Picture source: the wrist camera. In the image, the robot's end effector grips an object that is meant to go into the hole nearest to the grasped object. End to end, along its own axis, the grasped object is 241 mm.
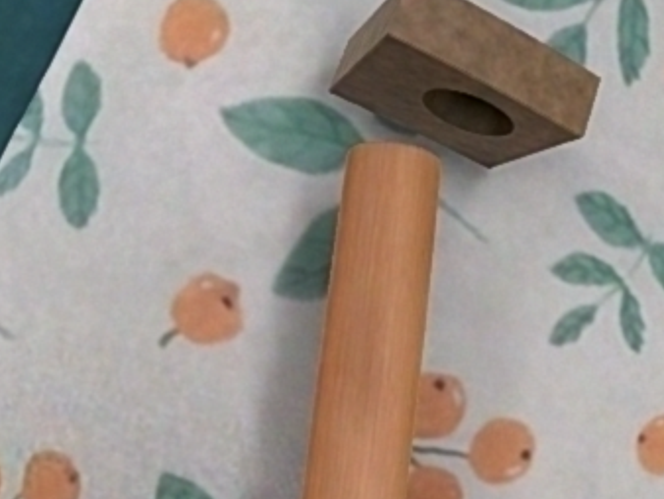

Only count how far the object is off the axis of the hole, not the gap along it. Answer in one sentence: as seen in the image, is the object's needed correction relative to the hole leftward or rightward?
Its needed correction is rightward.
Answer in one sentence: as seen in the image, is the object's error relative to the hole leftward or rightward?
Its error is leftward.
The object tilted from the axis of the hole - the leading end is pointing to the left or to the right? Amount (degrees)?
Left, 13°
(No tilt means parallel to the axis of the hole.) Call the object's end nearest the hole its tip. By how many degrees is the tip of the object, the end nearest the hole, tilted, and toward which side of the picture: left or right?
13° to the left
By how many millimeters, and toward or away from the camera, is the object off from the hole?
3 mm away from the camera.
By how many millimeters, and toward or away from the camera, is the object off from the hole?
3 mm away from the camera.
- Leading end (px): (394, 156)
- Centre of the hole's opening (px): (468, 113)
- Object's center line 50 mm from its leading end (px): (374, 333)
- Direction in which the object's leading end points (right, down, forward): [0.12, -0.99, 0.02]
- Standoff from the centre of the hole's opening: 19 mm
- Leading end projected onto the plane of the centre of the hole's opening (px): (416, 98)
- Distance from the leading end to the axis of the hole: 15 mm
